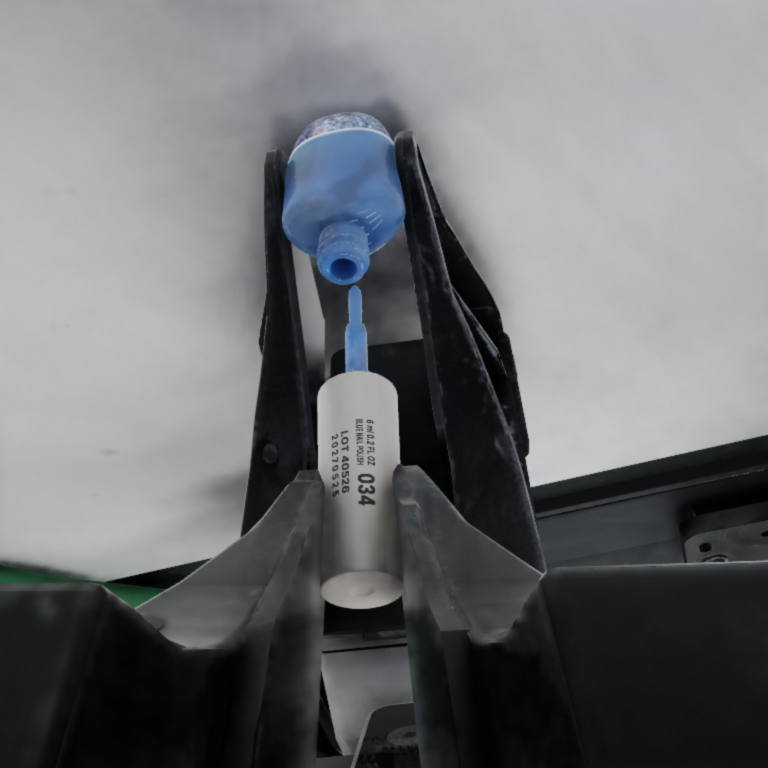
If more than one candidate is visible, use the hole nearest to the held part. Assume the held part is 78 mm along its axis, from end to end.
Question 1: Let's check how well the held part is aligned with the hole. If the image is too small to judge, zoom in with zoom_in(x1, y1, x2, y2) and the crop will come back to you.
zoom_in(310, 230, 460, 380)
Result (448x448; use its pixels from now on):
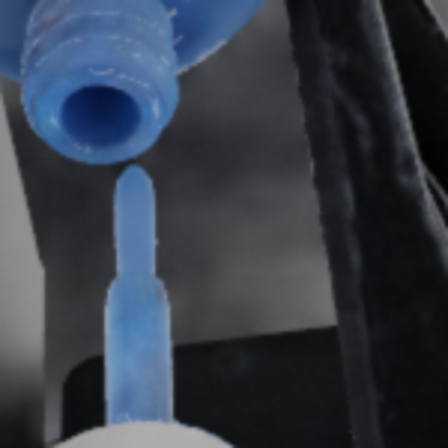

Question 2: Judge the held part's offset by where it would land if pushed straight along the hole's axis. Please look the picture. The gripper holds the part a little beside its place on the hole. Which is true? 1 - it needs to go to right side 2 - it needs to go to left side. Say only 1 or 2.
2

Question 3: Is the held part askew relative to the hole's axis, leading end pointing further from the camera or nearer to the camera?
Further

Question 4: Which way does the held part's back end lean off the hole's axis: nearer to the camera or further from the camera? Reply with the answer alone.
Nearer

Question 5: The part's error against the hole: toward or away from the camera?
Away

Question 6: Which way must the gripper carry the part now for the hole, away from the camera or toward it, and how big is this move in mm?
Toward the camera, 2 mm.

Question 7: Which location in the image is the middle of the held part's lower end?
(133, 171)

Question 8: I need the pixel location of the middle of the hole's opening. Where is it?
(100, 116)

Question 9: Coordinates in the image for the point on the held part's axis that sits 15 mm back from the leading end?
(137, 304)

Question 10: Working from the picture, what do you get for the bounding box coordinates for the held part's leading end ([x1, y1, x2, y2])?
[116, 158, 151, 184]

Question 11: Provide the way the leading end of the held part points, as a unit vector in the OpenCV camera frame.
[-0.04, -0.75, 0.66]

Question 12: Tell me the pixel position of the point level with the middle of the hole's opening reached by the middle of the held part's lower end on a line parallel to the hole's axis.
(132, 134)

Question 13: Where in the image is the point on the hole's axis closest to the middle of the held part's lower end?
(100, 154)
